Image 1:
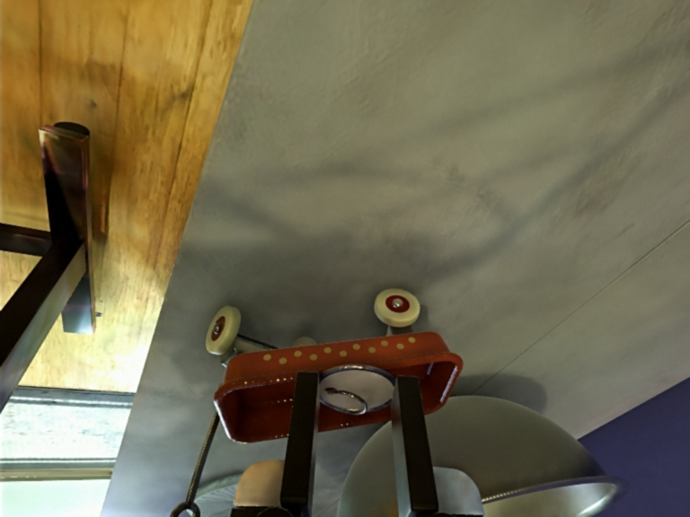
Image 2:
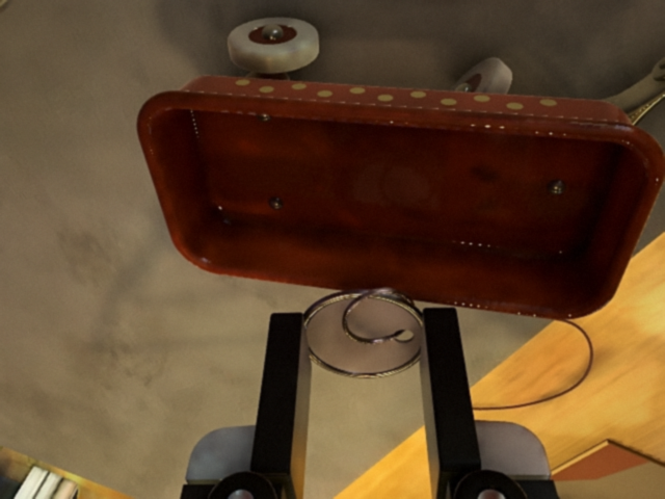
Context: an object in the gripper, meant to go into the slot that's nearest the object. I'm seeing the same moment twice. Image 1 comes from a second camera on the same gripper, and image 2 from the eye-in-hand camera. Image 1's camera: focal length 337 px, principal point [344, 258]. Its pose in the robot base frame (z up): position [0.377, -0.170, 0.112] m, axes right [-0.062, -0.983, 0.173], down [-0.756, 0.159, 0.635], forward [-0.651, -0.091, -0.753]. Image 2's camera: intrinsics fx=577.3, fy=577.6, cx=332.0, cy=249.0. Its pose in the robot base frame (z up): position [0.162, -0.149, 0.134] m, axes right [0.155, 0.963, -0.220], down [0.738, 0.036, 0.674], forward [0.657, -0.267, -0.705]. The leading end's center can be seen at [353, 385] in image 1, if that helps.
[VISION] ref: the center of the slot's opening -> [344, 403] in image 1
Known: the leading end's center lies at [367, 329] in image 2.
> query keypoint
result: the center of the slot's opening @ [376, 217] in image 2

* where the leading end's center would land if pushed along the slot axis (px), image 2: [373, 304]
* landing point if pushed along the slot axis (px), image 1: [349, 366]
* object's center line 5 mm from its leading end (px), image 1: [353, 399]

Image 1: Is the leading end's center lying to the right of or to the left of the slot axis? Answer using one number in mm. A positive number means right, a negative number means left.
4.7
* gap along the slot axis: 7.7 mm
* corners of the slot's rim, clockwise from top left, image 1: [217, 392], [462, 359], [438, 411], [237, 443]
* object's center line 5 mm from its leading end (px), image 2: [367, 346]

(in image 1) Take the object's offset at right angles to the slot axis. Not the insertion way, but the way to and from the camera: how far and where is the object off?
26.8 mm too close to the camera
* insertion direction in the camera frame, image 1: [-0.17, -0.63, 0.75]
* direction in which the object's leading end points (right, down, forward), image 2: [0.03, -0.68, 0.73]

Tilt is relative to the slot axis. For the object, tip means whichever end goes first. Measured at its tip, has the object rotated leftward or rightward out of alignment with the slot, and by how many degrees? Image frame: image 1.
Rightward, 11°

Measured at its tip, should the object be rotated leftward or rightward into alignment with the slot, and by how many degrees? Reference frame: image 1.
Leftward, 11°
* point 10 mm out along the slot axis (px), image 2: [367, 250]
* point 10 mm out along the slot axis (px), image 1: [349, 426]
